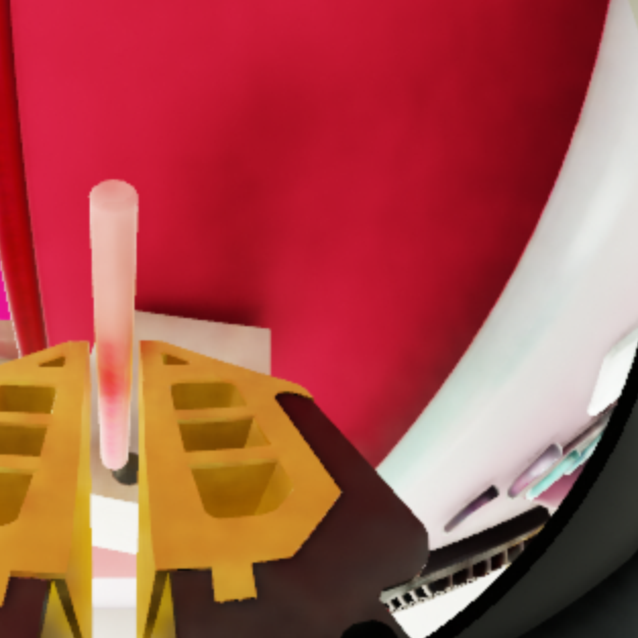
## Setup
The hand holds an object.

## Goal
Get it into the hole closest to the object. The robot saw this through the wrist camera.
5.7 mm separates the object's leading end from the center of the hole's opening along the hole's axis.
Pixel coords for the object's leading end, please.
[114, 457]
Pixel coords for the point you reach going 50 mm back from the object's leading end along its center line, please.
[114, 336]
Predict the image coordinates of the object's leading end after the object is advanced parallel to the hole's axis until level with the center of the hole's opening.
[114, 466]
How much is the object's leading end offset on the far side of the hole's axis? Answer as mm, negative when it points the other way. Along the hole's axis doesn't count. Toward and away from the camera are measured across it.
0.6
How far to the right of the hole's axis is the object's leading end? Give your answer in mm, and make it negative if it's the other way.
-3.8
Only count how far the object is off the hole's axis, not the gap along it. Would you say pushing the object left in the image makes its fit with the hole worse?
Yes
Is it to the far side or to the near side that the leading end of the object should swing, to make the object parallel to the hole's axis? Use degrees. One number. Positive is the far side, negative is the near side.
1
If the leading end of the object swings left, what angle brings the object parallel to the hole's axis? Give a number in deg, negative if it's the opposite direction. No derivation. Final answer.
0
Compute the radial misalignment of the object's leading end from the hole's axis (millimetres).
3.8 mm
